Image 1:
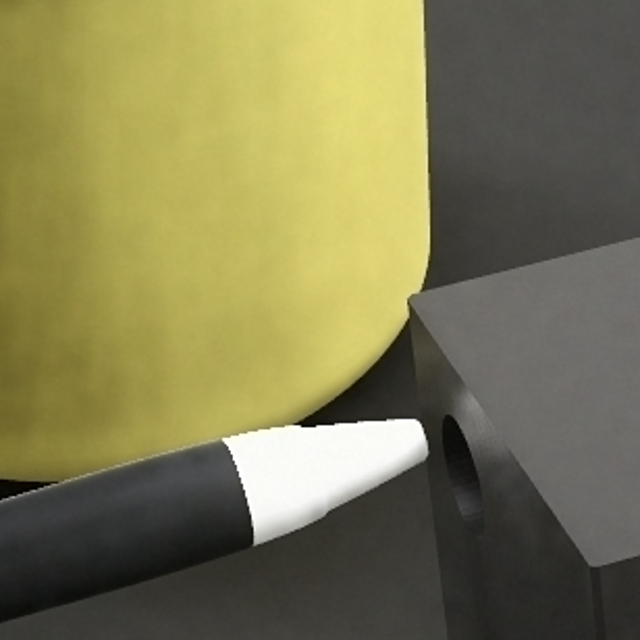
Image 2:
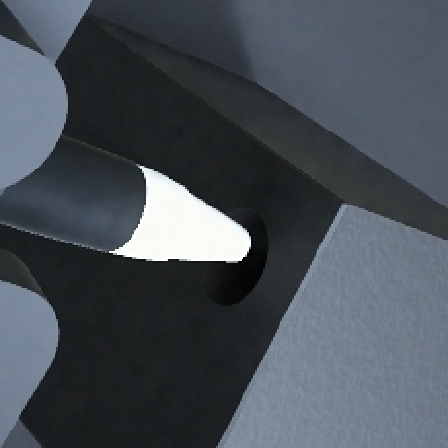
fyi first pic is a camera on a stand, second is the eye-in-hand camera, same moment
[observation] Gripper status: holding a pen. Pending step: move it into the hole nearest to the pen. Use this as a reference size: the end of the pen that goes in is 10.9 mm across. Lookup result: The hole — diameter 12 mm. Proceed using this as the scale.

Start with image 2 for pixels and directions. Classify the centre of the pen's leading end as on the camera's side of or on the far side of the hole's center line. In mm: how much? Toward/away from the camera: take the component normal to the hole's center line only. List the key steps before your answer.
Image 2: leading end at [241, 245], hole at [233, 256]
Image 1: leading end at [422, 438], hole at [463, 476]
Let g be the gap along the axis, d the offset away from image 2's camera, and s the offset downward in image 2
s ≈ -1.5 mm
In image 2 it looks -0.5 mm out along the axis: 0.76 g + 0.65 d = -0.5
In image 1 it looks -4.4 mm across the axis (down is positive): 0.95 d + 0.32 s = -4.4
Solving: g = 2.9 mm, d = -4.1 mm
Answer: 4.1 mm to the camera's side
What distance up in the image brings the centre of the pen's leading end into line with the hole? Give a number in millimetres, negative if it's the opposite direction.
-1.5
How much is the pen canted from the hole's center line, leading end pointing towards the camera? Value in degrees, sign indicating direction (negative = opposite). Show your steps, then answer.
Leading end at [241, 245]
20 mm back along its center line: [106, 202]
If it were straight, that would be at [109, 202]
The difference has a component of 2.8 px away from the camera
At about 5.22 px/mm, that's 2.8 / 5.22 = 0.5 mm
Its back end leans asin(0.5 / 20) = 1° that way, so its leading end points towards the camera
Answer: 1
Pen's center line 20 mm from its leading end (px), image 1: [219, 497]
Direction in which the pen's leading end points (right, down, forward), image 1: [0.93, -0.27, 0.25]
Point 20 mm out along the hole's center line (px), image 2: [104, 215]
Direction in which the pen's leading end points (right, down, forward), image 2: [0.77, 0.32, 0.56]
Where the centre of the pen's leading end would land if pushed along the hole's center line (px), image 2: [258, 251]
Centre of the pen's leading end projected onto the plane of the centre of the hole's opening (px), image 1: [451, 431]
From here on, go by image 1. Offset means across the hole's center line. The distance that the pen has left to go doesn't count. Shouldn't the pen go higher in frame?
No
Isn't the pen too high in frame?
Yes
